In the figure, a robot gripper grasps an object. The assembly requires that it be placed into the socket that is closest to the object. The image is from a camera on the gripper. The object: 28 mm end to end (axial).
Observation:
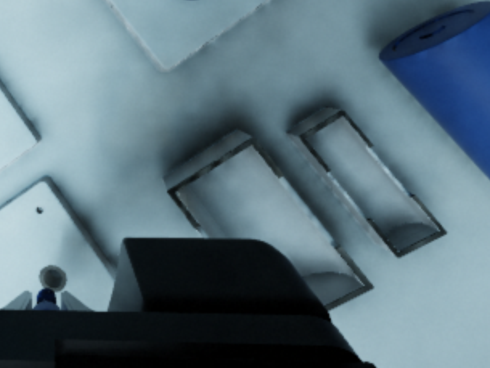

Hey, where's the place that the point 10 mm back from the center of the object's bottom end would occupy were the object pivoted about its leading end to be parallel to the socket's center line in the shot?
(41, 312)
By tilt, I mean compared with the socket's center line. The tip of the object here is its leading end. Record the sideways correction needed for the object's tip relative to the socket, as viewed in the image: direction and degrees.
Right, 7°
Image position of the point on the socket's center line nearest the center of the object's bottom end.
(46, 297)
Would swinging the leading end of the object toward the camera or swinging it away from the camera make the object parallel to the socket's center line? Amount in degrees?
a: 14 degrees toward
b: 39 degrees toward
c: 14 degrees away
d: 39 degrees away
a
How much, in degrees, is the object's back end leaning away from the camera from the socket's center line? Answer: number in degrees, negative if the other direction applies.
-14
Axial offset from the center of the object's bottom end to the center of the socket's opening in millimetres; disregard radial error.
15.1 mm
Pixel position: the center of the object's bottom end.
(46, 298)
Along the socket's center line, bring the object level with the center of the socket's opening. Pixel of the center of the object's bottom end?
(53, 279)
